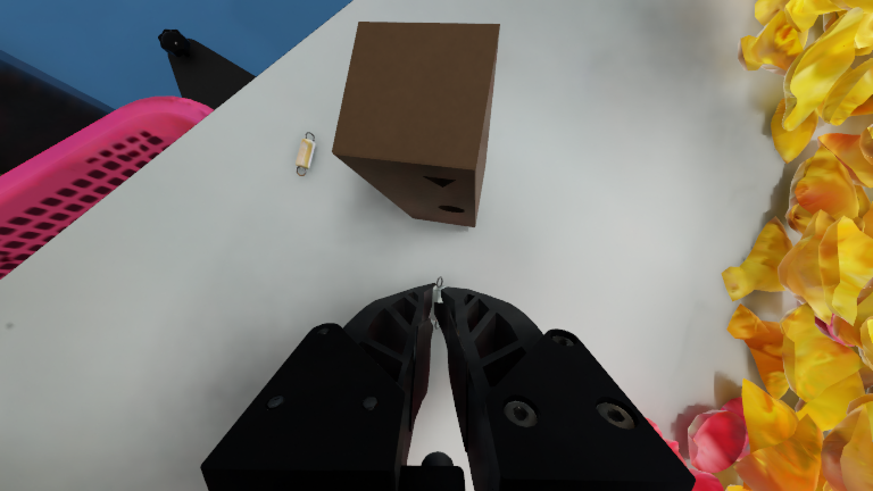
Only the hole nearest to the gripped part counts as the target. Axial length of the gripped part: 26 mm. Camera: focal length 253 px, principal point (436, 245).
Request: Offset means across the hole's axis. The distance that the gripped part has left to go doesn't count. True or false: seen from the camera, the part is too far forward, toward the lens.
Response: False

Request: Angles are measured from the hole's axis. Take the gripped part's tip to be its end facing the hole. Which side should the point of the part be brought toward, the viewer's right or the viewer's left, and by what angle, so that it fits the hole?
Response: The viewer's right, 7°

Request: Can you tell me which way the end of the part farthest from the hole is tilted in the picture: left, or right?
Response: Right

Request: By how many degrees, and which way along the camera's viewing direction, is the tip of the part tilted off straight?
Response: 13° toward the camera

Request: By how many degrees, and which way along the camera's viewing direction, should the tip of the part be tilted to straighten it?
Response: 13° away from the camera
